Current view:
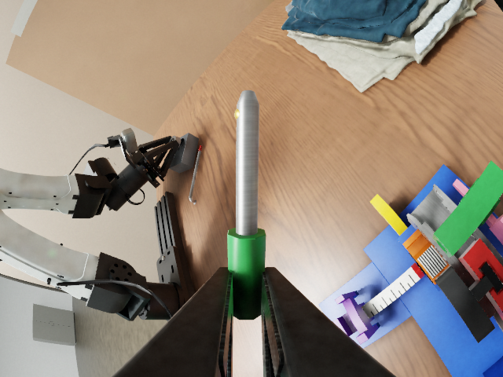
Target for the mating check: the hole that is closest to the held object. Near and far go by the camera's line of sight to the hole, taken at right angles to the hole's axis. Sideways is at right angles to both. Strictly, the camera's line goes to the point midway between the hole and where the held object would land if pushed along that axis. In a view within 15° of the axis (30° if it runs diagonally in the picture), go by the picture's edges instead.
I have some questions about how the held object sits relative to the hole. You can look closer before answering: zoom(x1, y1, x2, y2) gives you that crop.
zoom(120, 70, 220, 170)
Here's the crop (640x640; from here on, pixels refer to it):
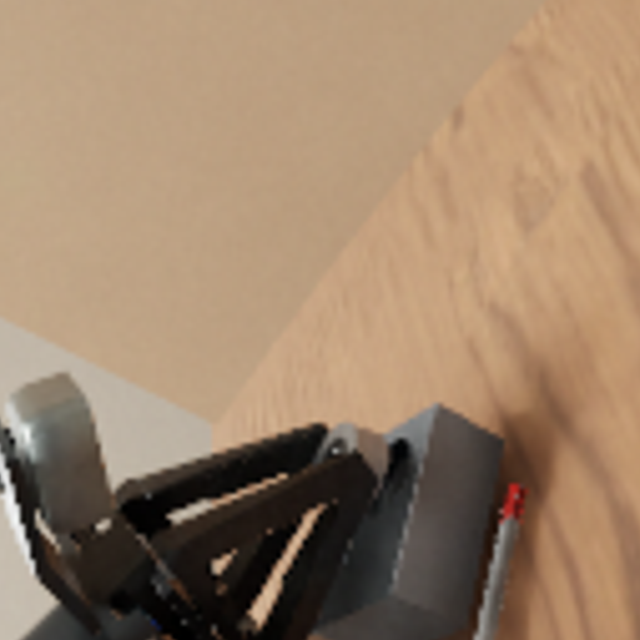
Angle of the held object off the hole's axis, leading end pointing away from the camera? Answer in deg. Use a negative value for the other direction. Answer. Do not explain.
+5
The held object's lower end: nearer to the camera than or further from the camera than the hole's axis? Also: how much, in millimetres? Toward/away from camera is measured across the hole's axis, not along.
Hard to tell from this view: probably between 2.0 mm nearer and 17.0 mm further. I'd look again from closer, or from another side.
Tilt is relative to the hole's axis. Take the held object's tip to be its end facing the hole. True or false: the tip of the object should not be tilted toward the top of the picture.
True
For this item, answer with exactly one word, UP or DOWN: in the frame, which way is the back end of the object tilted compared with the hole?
DOWN
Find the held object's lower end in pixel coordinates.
(365, 473)
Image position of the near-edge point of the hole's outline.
(401, 486)
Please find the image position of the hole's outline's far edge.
(370, 470)
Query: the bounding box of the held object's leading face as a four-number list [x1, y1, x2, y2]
[342, 433, 389, 514]
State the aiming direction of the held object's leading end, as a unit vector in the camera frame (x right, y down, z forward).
[0.64, 0.19, 0.75]
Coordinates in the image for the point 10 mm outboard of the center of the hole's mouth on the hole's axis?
(362, 466)
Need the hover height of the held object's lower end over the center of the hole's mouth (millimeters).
6.5
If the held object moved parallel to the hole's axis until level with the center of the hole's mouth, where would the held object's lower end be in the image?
(380, 481)
